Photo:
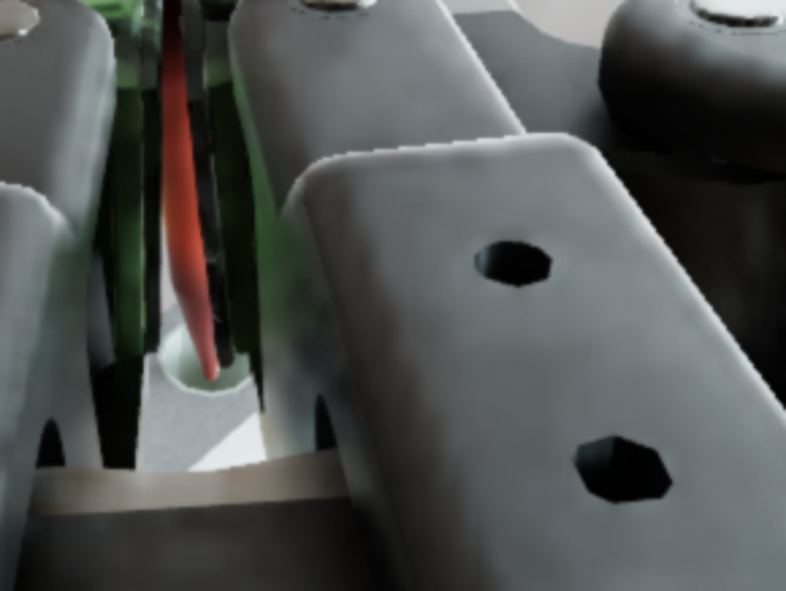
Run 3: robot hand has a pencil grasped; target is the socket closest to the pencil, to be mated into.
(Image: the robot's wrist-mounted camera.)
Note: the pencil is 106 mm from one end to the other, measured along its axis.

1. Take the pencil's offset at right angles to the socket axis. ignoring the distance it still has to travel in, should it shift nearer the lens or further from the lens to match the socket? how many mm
further from the lens, 4 mm

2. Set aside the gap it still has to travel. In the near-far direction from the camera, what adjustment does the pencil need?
Move it farther from the camera.

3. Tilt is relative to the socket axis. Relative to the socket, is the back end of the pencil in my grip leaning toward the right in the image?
No

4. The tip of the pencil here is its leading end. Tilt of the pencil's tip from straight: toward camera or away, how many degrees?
Away, 4.0°

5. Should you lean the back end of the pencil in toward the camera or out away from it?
away

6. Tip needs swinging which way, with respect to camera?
Toward the camera.

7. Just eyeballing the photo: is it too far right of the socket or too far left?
It's too far right.

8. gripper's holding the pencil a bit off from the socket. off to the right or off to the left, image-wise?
to the right
